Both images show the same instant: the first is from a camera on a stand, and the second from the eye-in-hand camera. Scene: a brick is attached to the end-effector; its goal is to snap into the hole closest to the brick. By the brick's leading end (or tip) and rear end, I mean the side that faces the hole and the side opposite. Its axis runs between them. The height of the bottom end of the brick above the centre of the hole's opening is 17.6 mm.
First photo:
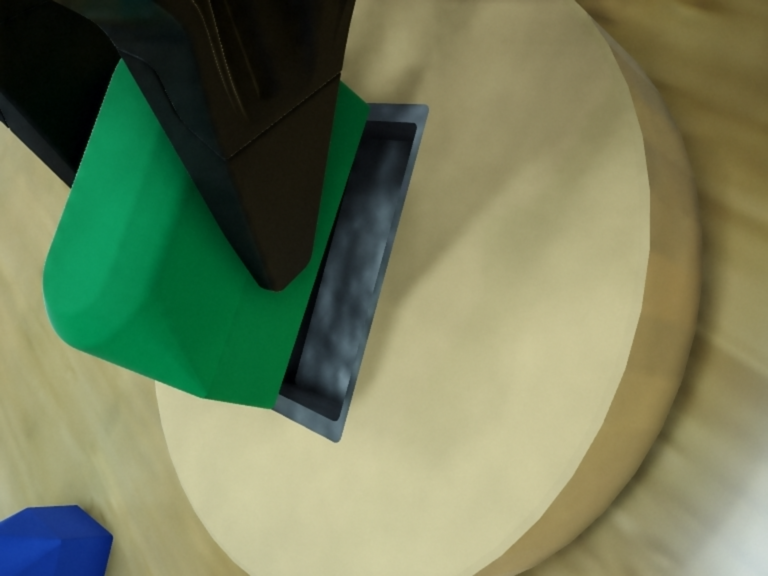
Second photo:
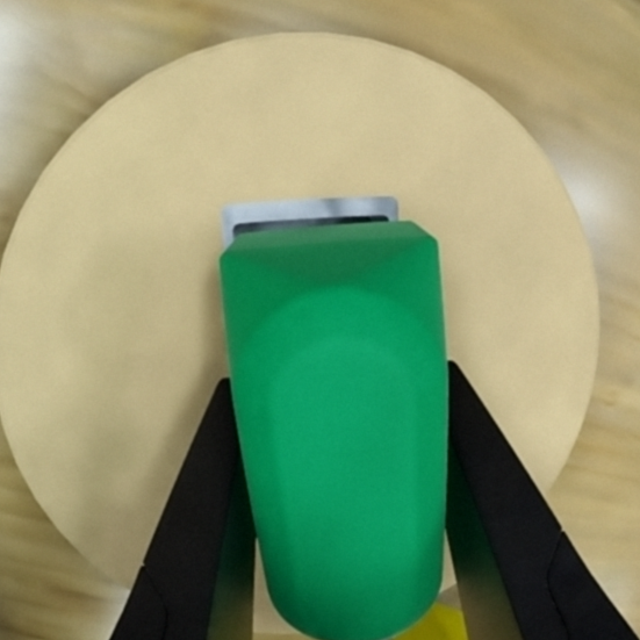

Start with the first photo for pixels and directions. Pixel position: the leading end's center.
x=265, y=241
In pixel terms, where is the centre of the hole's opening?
x=326, y=260
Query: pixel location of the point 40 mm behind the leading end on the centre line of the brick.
x=109, y=168
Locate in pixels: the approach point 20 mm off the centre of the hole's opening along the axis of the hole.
x=257, y=240
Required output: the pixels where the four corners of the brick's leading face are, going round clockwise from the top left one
x=259, y=97, x=372, y=104, x=273, y=411, x=167, y=369
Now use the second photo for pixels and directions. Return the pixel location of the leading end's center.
x=338, y=394
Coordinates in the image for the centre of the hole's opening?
x=320, y=369
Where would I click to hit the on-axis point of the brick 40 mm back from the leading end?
x=351, y=520
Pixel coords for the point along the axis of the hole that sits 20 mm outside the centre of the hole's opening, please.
x=339, y=396
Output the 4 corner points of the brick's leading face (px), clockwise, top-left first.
x=234, y=234, x=416, y=219, x=421, y=521, x=276, y=533
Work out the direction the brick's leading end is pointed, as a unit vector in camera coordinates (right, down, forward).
[-0.05, -0.42, 0.91]
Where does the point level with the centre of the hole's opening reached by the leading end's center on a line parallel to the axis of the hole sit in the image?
x=322, y=370
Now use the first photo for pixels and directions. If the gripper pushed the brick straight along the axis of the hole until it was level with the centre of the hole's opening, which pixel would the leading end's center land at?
x=326, y=258
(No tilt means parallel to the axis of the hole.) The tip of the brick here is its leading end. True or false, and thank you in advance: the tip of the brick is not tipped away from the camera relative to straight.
False
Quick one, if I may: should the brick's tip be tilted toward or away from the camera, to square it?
Toward
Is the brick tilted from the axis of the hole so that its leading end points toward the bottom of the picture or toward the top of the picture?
down
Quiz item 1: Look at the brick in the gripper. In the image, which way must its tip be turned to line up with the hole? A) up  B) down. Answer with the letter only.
A
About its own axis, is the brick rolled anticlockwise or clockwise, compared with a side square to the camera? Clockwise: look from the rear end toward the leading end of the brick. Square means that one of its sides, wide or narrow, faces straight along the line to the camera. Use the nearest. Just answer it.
anticlockwise
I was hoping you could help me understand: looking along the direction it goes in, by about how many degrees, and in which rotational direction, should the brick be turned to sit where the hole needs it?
2° clockwise
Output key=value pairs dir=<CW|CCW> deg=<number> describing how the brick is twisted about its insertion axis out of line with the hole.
dir=CCW deg=2
